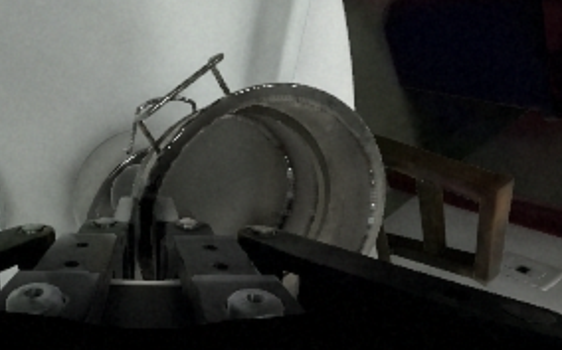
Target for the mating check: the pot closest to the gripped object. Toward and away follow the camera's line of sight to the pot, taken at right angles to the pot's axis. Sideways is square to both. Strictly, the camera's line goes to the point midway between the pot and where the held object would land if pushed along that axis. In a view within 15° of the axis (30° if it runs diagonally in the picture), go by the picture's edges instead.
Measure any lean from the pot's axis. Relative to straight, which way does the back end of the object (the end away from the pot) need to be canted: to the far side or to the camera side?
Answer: Far side
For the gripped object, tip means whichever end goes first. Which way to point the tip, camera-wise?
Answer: Toward the camera.
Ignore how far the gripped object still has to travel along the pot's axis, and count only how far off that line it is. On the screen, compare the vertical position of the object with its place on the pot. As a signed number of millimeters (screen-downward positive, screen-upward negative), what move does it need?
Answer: +25 mm
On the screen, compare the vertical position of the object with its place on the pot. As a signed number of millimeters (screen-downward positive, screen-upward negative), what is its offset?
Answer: -25 mm
